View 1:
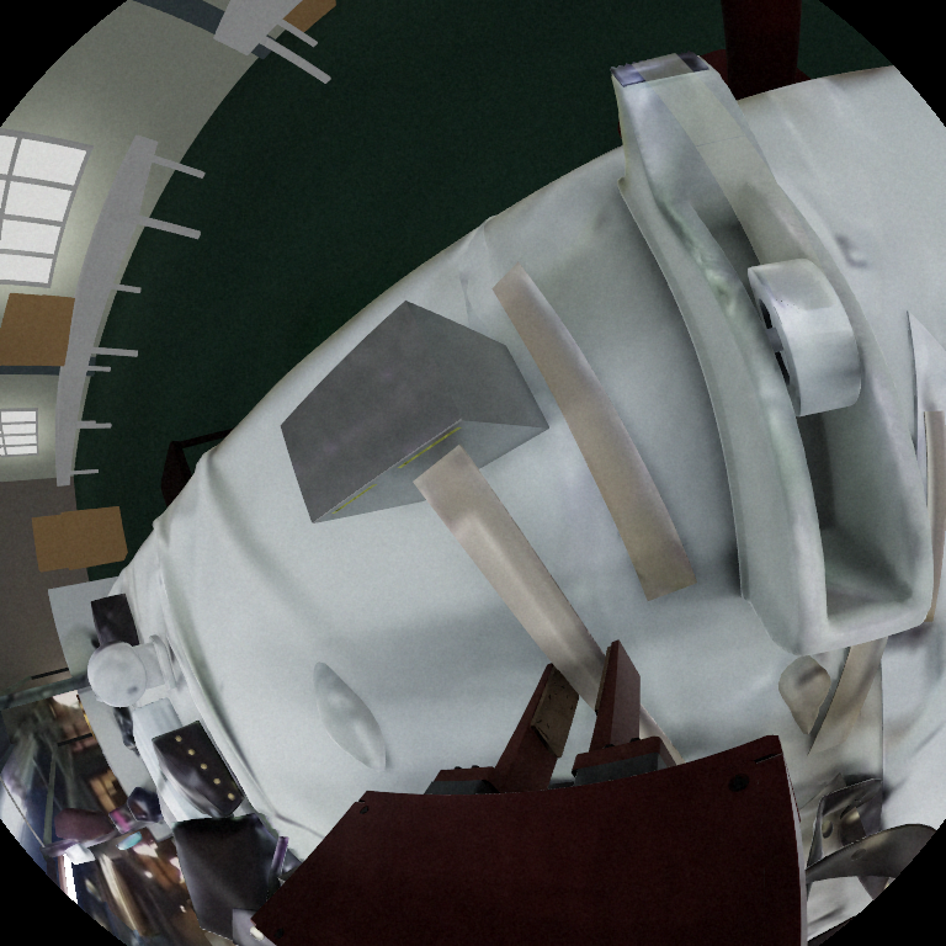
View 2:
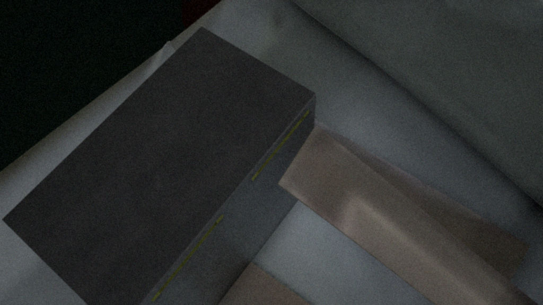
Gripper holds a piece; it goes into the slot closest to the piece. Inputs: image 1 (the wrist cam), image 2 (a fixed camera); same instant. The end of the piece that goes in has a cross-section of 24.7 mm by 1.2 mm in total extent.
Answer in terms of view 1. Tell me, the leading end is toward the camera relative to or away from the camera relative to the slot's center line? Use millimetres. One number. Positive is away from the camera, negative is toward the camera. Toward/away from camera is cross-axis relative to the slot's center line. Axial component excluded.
0

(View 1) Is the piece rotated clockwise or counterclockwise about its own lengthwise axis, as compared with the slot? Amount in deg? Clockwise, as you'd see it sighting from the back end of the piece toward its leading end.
2° clockwise

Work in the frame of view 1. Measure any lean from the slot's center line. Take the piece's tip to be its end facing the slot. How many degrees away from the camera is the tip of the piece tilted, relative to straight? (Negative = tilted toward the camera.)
-15°

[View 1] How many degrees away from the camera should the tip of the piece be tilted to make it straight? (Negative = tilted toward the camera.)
15°

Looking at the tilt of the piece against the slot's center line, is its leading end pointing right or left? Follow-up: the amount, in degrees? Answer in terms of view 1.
13° left

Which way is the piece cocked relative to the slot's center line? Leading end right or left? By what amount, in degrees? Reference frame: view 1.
13° left

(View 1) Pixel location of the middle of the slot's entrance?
(427, 448)

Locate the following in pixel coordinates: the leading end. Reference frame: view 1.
(434, 462)

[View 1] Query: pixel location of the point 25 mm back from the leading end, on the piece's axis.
(475, 517)

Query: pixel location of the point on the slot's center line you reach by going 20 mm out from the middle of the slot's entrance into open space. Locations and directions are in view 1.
(449, 498)

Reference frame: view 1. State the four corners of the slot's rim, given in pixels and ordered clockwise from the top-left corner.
(402, 464), (452, 431), (455, 431), (405, 464)

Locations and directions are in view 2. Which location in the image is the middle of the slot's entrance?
(281, 144)

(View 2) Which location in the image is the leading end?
(295, 152)

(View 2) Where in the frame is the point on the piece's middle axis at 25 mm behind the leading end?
(355, 198)

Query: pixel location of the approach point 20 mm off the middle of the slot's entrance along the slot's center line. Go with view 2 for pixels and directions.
(331, 176)

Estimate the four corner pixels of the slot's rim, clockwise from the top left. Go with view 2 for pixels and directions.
(303, 115), (303, 118), (258, 174), (257, 171)

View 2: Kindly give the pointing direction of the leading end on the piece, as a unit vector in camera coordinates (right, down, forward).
[-0.80, -0.61, -0.02]

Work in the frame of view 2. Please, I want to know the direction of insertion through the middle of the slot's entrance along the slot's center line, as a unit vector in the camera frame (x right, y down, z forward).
[-0.79, -0.53, 0.30]

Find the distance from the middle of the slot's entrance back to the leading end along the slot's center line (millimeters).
6

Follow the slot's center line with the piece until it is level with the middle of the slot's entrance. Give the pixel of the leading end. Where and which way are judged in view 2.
(282, 143)

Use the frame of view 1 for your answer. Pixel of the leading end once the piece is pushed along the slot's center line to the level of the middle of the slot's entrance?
(428, 448)

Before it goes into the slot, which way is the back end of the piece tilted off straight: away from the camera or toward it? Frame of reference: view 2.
The back end is tilted 19° away from the camera.

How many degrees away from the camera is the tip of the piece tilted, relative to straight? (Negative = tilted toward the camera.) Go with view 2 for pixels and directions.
-19°
